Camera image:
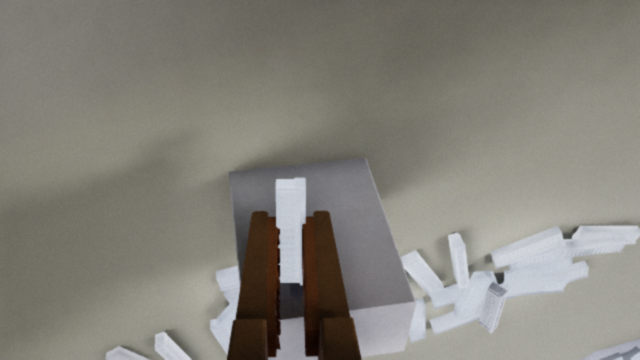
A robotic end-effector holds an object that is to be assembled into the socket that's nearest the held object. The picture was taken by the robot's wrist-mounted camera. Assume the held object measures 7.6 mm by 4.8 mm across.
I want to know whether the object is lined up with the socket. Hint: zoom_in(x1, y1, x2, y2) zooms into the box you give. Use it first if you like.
zoom_in(230, 190, 390, 350)
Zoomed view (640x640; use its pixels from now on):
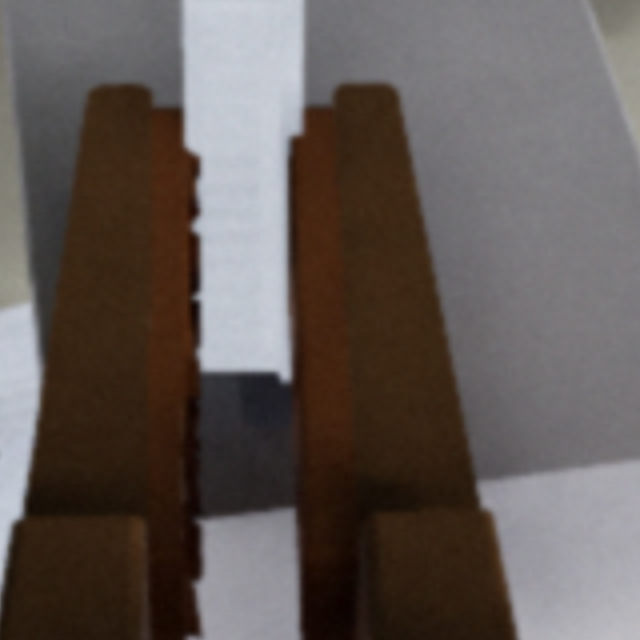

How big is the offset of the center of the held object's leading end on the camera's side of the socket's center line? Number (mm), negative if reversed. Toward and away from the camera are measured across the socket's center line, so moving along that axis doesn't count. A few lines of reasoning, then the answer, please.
Leading end at (244, 361), socket at (308, 381)
Gap along the axis ≈ 2.0 mm
Pushed straight in, it lands at (244, 378)
Its miss has a component of 2.7 px away from the camera
Scale that way ≈ 11.75 px/mm
Offset = 2.7 / 11.75 = 0.2 mm
=> -0.2

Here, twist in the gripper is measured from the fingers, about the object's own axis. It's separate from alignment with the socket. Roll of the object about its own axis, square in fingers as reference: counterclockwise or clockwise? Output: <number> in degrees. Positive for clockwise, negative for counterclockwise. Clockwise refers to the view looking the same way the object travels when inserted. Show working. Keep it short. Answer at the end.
Across its leading end, its midline runs from (189, 361) to (299, 360)
Square in the fingers, that would run from (189, 362) to (299, 360)
So it's rolled about 1° clockwise
=> 1

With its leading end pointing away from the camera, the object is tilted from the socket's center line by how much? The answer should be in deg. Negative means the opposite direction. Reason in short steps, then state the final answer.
If it were straight, the object would be seen about 36° from end-on
It's seen about 53° from end-on
Its tail end leans 53 - 36 = 17° away from the camera, so its leading end points towards the camera
=> -17

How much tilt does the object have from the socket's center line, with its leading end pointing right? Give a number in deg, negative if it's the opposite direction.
0
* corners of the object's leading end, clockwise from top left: (190, 340), (298, 339), (299, 382), (188, 383)
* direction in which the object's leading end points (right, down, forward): [-0.02, 0.88, 0.47]
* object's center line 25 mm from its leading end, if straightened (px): (243, 122)
